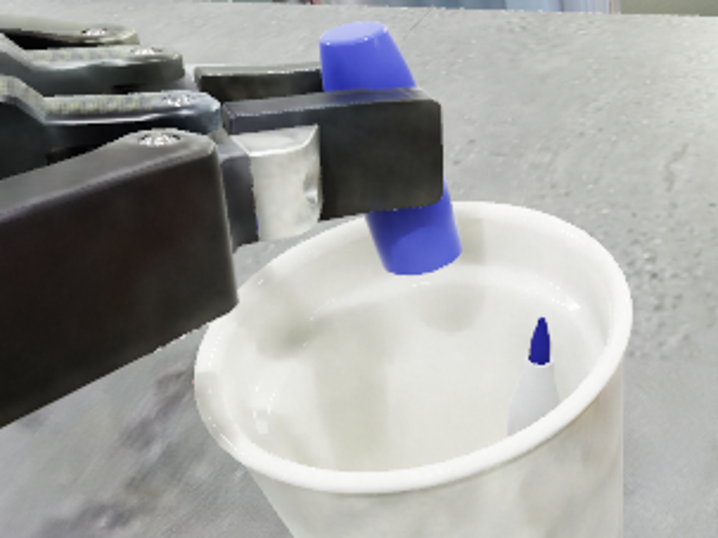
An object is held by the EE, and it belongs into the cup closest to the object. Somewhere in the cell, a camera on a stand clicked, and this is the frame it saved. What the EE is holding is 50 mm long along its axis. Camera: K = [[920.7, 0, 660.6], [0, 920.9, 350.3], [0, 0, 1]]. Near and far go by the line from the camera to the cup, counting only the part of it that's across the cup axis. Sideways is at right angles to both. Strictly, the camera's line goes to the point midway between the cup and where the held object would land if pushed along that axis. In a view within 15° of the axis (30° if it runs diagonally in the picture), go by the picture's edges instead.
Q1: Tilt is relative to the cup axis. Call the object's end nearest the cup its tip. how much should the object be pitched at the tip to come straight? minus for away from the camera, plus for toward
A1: -4°

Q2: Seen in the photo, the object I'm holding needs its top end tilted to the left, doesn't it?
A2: No

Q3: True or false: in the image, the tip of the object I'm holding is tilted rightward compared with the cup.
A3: True

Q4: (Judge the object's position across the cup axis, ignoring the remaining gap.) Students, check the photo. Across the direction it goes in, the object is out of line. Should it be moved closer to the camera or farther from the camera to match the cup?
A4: Closer

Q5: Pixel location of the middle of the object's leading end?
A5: [422, 255]

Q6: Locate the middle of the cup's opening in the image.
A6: [417, 317]

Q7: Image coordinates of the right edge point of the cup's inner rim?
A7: [606, 268]

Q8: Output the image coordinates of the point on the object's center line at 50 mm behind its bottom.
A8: [352, 33]

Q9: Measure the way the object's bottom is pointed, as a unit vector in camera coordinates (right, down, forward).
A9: [0.10, 0.77, 0.63]

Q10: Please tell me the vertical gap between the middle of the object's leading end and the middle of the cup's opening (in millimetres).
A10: 3.7 mm

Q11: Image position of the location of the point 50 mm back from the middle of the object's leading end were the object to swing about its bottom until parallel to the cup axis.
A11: [363, 37]

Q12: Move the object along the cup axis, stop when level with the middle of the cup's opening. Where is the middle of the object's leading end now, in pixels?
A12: [426, 268]

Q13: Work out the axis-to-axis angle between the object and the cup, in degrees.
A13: 4 degrees
